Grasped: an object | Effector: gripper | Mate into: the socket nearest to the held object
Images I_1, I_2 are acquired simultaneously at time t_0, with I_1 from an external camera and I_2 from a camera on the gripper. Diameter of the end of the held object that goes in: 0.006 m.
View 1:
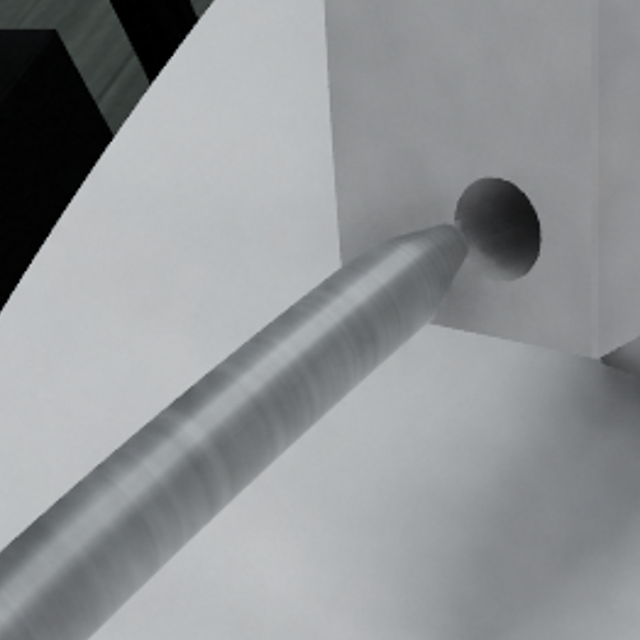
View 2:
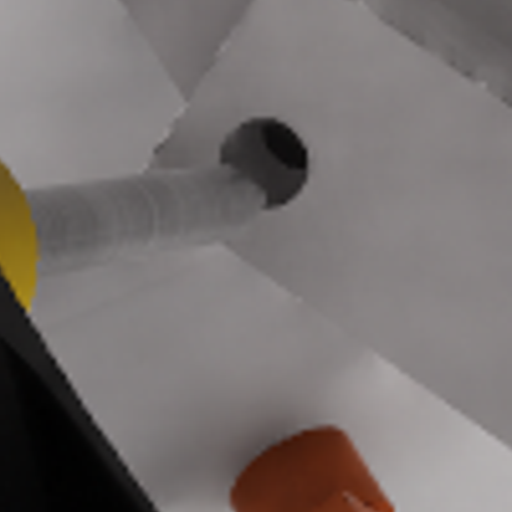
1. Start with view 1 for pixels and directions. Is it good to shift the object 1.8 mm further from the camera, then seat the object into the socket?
No. Tilt the object's rear end 13 deg toward the top of the picture and 2 deg nearer to the camera, pivoting on its leading end. Then make that move, and push it straight in.
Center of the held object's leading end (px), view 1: (453, 240)
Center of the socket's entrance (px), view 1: (496, 229)
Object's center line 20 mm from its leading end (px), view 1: (247, 411)
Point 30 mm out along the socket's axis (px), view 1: (151, 364)
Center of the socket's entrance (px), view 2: (263, 163)
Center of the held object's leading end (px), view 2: (250, 198)
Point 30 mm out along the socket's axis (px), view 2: (196, 223)
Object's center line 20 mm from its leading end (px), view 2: (146, 215)
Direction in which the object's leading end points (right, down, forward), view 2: [0.50, 0.10, 0.86]
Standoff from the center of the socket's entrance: 6.7 mm
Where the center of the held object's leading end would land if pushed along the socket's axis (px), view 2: (263, 185)
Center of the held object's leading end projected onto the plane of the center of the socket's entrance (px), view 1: (514, 218)
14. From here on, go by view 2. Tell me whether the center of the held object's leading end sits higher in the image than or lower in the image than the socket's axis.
Lower
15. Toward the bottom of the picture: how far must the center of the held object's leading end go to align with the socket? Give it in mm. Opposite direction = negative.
-1.9
